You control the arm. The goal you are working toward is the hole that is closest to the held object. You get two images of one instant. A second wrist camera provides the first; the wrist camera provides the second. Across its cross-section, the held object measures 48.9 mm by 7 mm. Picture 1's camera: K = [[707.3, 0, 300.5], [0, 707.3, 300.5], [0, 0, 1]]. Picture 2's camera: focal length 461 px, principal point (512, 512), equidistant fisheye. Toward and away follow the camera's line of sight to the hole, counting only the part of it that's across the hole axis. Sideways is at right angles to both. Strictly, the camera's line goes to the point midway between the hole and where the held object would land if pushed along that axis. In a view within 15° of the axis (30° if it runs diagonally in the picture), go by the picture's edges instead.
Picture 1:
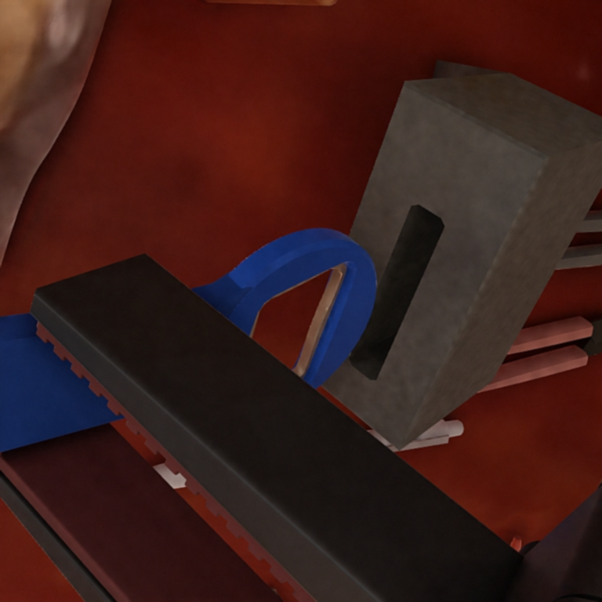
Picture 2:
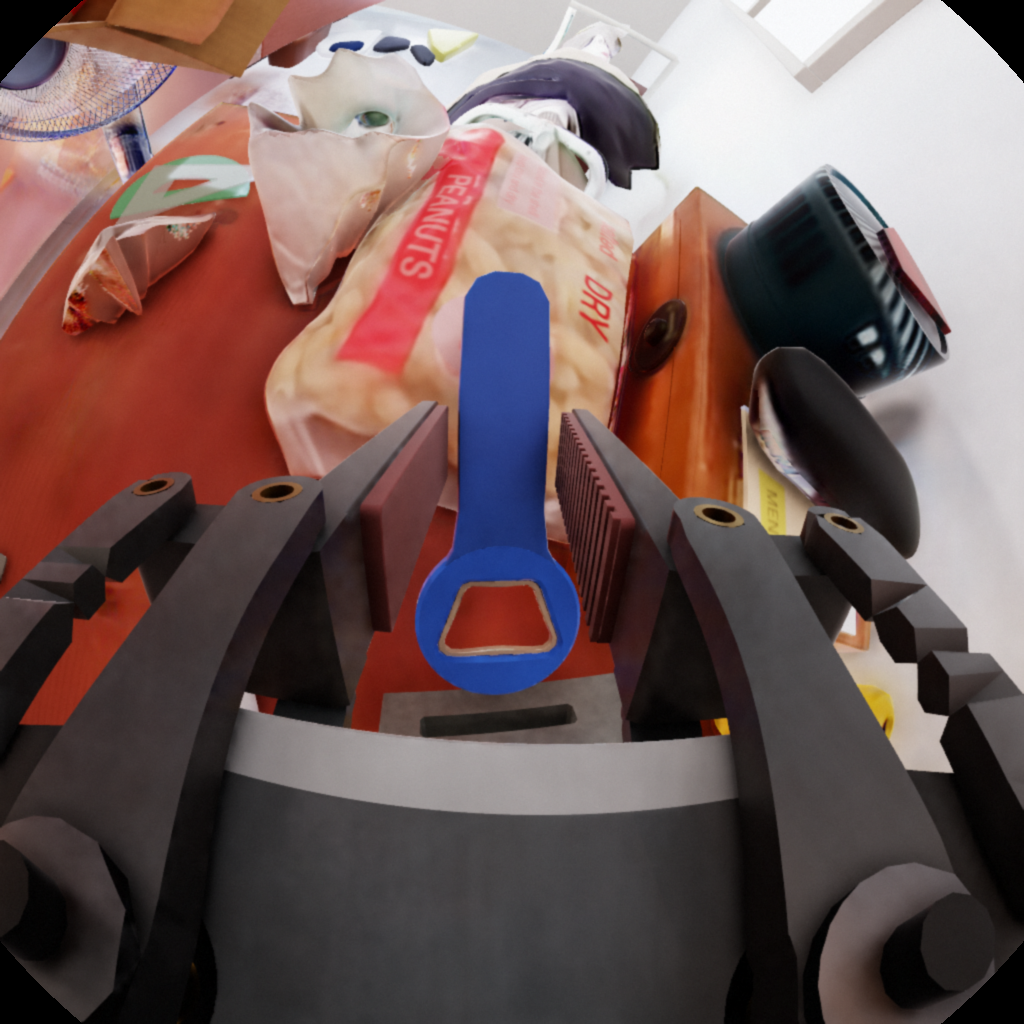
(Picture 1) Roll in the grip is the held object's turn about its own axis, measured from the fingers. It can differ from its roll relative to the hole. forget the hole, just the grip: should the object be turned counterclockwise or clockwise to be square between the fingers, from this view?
clockwise
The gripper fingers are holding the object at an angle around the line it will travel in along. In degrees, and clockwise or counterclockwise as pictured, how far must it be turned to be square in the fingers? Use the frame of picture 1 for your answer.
8 degrees, clockwise
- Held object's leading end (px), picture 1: (361, 313)
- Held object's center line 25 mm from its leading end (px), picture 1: (284, 329)
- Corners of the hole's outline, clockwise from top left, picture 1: (413, 201), (446, 221), (374, 383), (347, 362)
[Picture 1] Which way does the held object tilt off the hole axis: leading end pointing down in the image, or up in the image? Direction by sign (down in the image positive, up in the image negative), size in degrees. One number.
9
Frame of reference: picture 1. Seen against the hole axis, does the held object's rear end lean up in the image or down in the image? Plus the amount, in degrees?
9° up
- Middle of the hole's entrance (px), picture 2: (498, 721)
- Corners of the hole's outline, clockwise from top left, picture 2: (420, 716), (571, 703), (578, 722), (419, 737)
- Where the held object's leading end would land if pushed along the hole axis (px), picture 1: (393, 299)
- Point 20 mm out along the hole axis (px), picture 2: (497, 675)
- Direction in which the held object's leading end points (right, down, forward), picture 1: [0.74, -0.13, 0.66]
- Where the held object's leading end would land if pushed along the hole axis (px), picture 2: (498, 722)
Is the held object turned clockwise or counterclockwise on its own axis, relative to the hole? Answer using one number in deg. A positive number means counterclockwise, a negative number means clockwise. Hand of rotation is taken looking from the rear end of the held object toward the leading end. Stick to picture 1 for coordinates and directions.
1
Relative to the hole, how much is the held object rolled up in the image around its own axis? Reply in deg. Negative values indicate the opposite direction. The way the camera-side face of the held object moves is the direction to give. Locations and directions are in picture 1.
1
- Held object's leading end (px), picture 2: (497, 691)
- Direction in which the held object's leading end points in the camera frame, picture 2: [-0.03, 0.99, 0.14]
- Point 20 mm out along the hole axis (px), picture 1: (345, 319)
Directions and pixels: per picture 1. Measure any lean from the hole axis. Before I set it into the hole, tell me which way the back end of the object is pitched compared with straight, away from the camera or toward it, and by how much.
Away from the camera by 3°
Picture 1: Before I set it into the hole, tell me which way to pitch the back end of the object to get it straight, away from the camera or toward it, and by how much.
Toward the camera by 3°
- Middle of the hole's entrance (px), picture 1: (392, 298)
